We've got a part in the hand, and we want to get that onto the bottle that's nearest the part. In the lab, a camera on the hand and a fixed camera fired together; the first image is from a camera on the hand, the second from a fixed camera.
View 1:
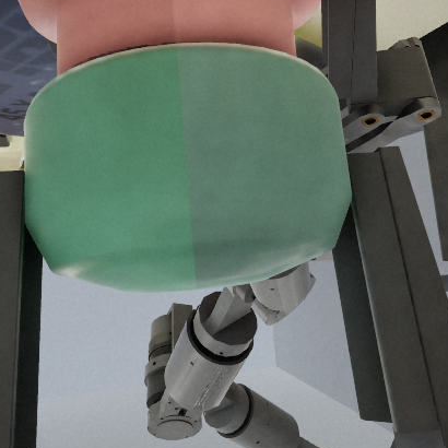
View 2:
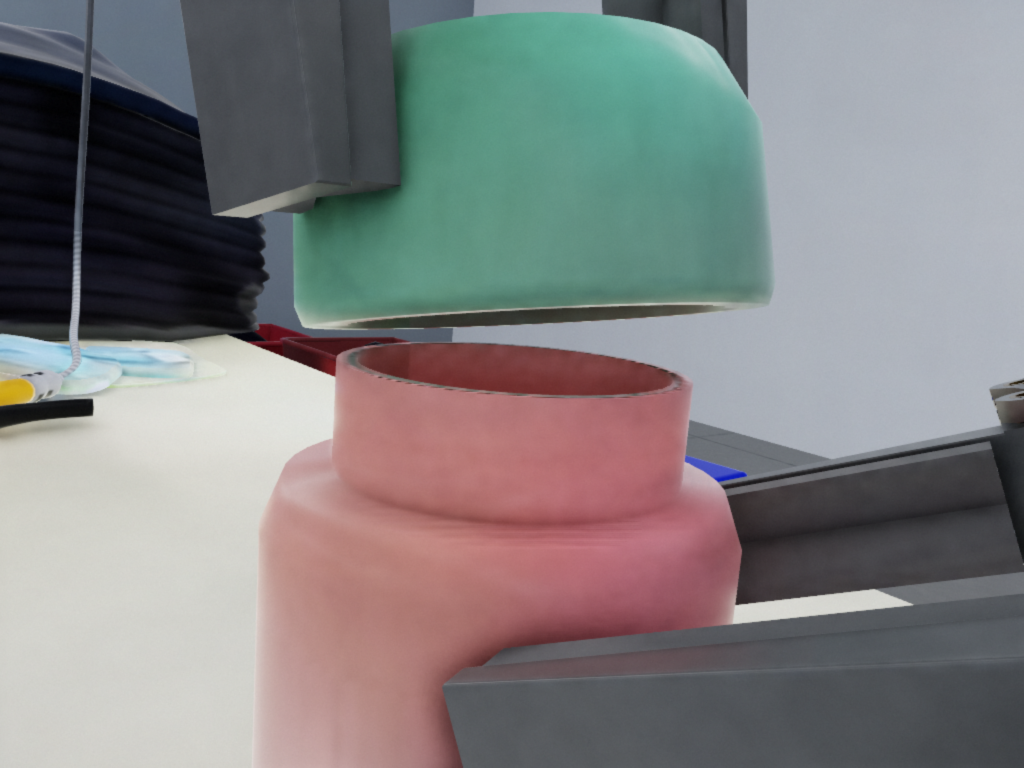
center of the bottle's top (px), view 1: (179,83)
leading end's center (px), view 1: (183,117)
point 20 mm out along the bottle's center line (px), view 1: (183,164)
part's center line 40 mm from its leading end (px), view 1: (196,284)
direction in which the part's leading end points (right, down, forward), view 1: [-0.08, -0.93, 0.35]
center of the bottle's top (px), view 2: (516,365)
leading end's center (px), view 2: (537,317)
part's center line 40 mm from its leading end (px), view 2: (525,57)
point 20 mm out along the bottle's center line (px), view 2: (526,238)
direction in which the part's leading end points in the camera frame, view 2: [0.05, 1.00, 0.04]
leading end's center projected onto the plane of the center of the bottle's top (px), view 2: (533,368)
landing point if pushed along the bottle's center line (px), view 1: (181,86)
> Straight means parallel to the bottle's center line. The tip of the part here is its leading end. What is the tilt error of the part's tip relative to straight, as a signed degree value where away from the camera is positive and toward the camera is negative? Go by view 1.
+10°
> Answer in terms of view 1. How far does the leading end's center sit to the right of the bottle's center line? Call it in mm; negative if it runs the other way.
0.5
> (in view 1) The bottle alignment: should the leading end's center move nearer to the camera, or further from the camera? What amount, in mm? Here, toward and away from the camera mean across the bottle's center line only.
nearer, 2.9 mm
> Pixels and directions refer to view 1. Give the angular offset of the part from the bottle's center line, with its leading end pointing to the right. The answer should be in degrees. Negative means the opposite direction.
-1
